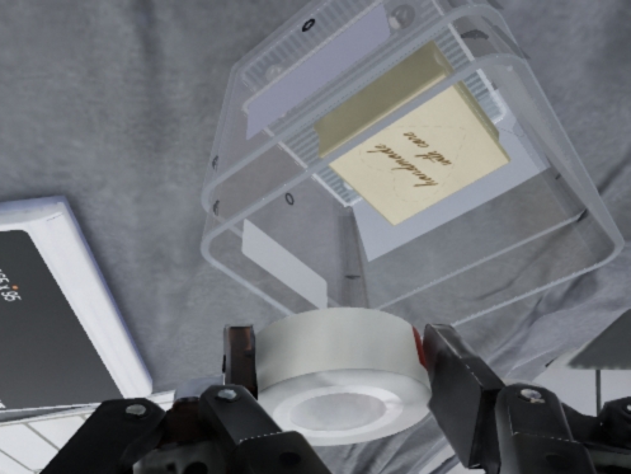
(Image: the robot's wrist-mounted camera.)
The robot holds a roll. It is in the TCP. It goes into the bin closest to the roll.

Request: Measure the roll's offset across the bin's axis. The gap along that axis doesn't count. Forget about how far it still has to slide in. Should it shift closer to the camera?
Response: Yes
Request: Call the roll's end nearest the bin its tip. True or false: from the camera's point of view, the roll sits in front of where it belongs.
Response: False
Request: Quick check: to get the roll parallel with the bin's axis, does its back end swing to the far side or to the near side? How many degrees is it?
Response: near side, 1.9°
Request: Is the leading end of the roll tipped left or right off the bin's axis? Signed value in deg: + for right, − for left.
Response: 1.0
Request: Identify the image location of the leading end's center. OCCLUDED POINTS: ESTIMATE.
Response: (330, 354)
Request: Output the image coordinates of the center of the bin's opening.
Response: (413, 251)
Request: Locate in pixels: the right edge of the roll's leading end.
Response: (421, 340)
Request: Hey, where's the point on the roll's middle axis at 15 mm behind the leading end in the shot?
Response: (335, 400)
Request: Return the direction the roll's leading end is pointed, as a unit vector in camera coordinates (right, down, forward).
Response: [-0.01, -0.83, 0.55]
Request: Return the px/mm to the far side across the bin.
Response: 2.0
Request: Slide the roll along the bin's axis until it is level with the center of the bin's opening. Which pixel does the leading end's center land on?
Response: (319, 281)
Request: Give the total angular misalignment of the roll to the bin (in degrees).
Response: 2.2°
